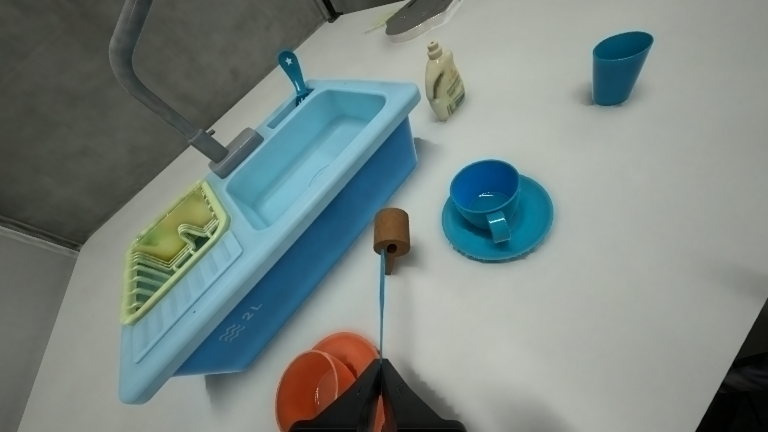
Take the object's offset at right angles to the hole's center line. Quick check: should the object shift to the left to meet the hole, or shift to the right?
It should shift to the right.
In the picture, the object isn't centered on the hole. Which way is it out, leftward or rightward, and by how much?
Leftward, 7.8 mm
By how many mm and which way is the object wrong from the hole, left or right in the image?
7.8 mm left
